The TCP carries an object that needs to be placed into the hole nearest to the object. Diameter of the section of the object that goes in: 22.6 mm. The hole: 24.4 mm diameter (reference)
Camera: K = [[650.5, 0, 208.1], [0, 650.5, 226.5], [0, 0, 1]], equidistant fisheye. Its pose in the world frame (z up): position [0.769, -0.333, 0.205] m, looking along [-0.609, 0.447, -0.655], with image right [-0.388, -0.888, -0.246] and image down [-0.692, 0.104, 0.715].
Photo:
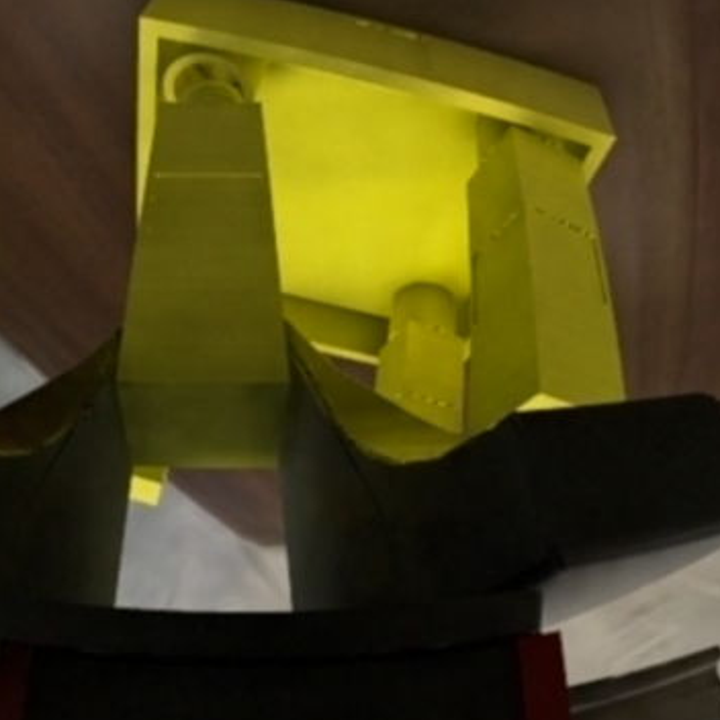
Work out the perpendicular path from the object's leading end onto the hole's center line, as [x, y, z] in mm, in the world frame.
[1.3, 2.2, 0.0]
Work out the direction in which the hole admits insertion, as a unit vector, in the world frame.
[0.00, 0.00, -1.00]
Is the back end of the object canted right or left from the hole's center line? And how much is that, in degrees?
right, 10°
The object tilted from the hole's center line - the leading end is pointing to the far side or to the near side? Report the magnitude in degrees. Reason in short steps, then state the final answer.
Leading end at [211, 104]
50 mm back along its center line: [209, 193]
If it were straight, that would be at [168, 209]
The difference has a component of 25.6 px to the near side
At about 2.46 px/mm, that's 25.6 / 2.46 = 10.4 mm
Its back end leans asin(10.4 / 50) = 12° that way, so its leading end points to the far side
So: far side, 12°
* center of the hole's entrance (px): [208, 93]
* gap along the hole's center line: 5.6 mm
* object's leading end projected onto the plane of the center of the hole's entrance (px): [215, 95]
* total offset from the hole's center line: 2.6 mm
